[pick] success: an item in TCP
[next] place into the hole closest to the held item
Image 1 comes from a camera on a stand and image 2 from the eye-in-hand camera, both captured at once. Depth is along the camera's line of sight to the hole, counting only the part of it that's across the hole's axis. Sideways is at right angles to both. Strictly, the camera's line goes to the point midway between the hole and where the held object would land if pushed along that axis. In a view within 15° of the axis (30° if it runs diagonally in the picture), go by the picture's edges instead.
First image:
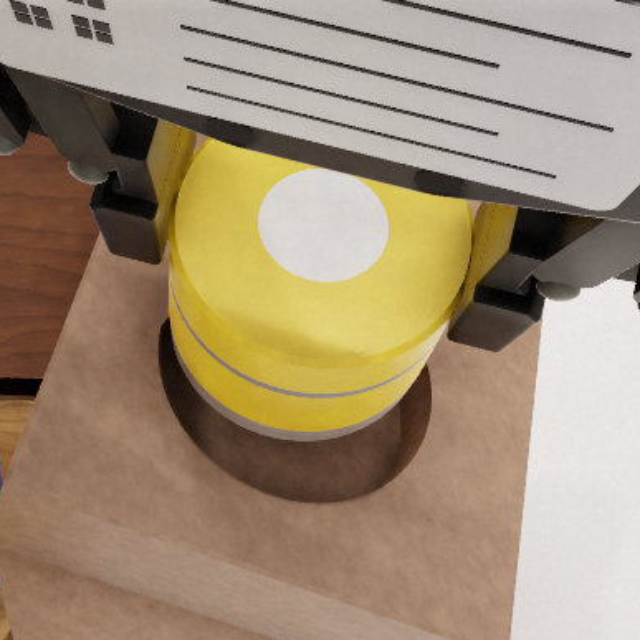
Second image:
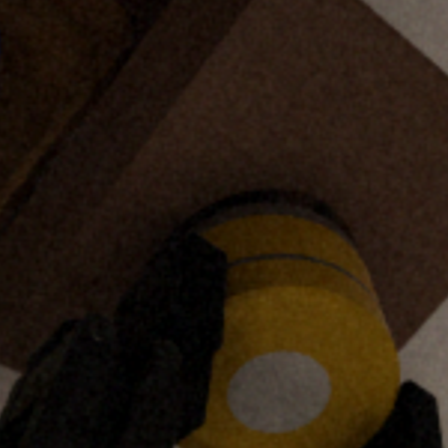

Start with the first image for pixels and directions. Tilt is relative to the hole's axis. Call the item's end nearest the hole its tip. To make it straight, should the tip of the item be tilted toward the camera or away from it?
The tip should be tilted 11° toward the camera.
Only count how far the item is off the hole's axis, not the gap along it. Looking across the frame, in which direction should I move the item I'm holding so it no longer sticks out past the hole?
To the right.
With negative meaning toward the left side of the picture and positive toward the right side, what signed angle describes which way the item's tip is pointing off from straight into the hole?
+9°
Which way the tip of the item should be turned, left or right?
It should be turned to the left.
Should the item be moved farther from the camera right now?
No
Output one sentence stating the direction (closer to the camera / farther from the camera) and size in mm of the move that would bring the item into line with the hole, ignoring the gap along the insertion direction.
Move it 1.8 mm closer to the camera.
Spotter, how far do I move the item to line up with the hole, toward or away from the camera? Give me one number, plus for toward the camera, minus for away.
+1.8 mm
